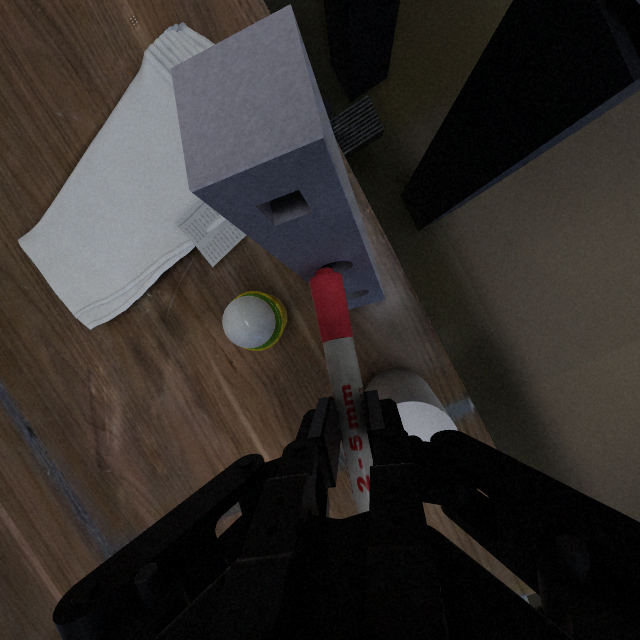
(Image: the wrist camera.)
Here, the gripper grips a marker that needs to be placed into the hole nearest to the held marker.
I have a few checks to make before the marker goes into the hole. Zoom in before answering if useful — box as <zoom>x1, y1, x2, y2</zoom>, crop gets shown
<zoom>260, 230, 410, 380</zoom>
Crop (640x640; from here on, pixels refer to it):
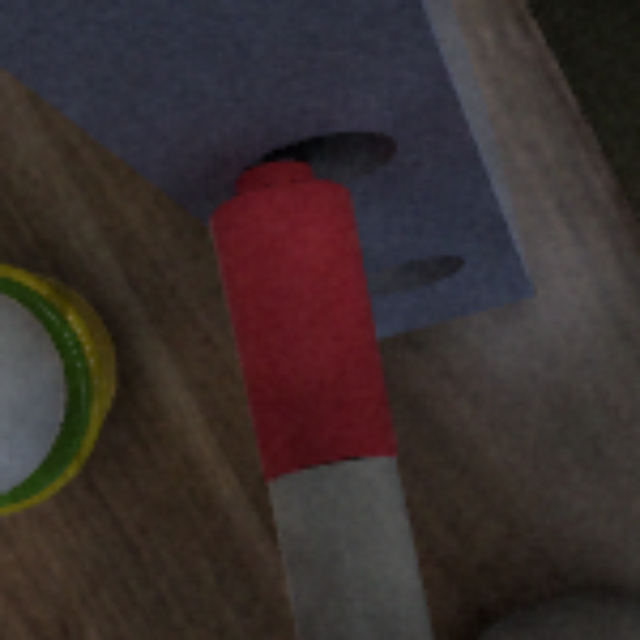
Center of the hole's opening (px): (316, 166)
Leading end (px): (272, 173)
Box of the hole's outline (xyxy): [237, 131, 396, 197]
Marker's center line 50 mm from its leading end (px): (350, 566)
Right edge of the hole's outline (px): (396, 146)
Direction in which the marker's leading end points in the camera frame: [-0.18, -0.96, 0.20]
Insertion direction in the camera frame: [-0.21, -0.96, 0.19]

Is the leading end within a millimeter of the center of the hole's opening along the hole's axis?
Yes
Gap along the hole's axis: 0.2 mm
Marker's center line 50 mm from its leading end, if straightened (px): (363, 564)
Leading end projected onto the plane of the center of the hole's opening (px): (272, 172)

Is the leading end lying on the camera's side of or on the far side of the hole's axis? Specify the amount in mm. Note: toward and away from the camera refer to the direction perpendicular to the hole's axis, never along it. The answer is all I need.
Camera's side, 1.8 mm

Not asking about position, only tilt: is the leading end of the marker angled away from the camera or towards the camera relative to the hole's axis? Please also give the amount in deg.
Away, 1°
